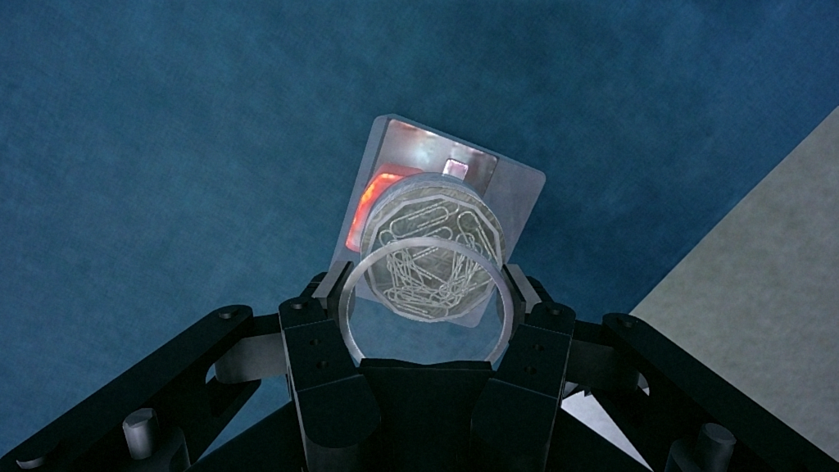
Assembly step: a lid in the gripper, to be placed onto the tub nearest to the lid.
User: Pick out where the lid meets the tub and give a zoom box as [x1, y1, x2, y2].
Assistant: [250, 100, 550, 400]
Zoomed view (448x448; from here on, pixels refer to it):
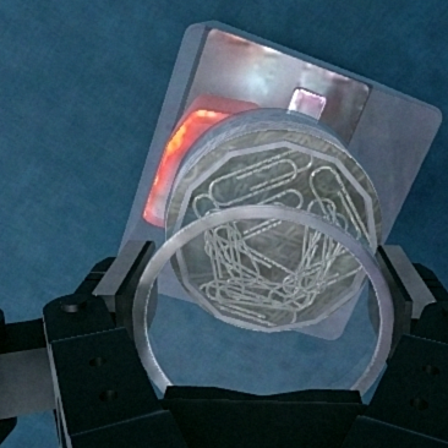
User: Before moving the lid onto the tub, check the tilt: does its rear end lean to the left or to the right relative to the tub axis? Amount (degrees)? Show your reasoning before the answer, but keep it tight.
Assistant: Leading end at (262, 303)
10 mm back along its center line: (262, 324)
If it were straight, that would be at (265, 324)
The difference has a component of 2.6 px to the left
At about 4.22 px/mm, that's 2.6 / 4.22 = 0.6 mm
Its rear end leans asin(0.6 / 10) = 3° that way, so its leading end points to the right
Answer: left, 3°
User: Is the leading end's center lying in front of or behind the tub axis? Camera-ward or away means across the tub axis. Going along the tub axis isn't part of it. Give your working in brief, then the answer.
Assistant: Leading end at (262, 303), tub at (275, 242)
Gap along the axis ≈ 10.2 mm
Pushed straight on, it lands at (260, 285)
Its miss has a component of 39.6 px away from the viewer
Scale that way ≈ 3.39 px/mm
Offset = 39.6 / 3.39 = 11.7 mm
Answer: behind
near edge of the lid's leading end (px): (244, 190)
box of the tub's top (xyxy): [173, 142, 377, 331]
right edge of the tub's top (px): (378, 227)
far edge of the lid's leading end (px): (278, 402)
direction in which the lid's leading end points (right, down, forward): [0.02, -0.33, 0.95]
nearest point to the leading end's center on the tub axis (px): (279, 259)
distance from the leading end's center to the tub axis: 13.0 mm
